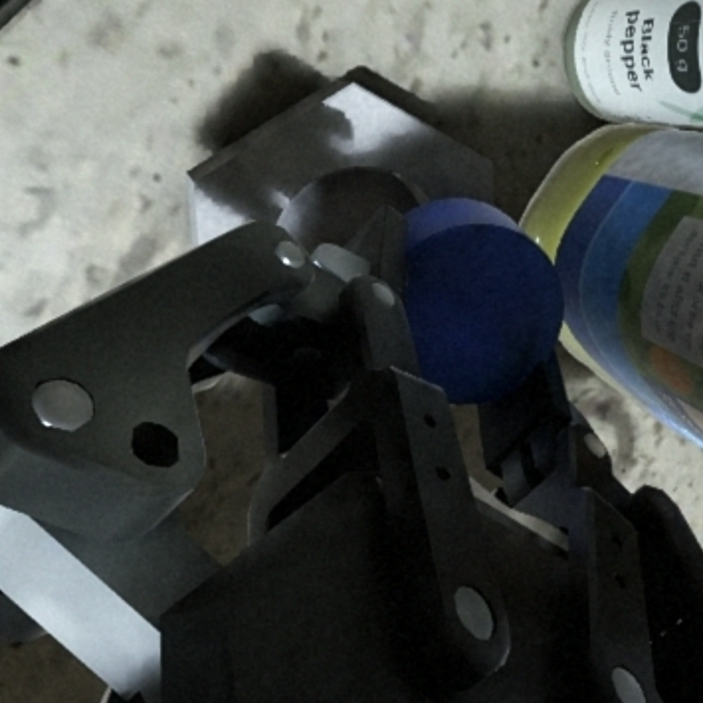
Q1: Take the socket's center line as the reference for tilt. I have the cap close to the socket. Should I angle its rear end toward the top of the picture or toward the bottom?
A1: Top

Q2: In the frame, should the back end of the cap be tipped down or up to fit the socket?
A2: up

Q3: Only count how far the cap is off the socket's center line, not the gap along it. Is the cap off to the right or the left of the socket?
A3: It's off to the right.

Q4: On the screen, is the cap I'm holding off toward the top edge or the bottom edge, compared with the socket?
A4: bottom

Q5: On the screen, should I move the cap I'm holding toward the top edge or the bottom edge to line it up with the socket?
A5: top

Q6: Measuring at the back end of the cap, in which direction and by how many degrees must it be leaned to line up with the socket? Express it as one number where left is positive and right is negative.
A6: -13°

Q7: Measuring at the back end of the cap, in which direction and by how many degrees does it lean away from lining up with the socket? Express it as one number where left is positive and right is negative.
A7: +13°

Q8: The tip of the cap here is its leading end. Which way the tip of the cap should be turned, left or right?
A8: It should be turned to the left.
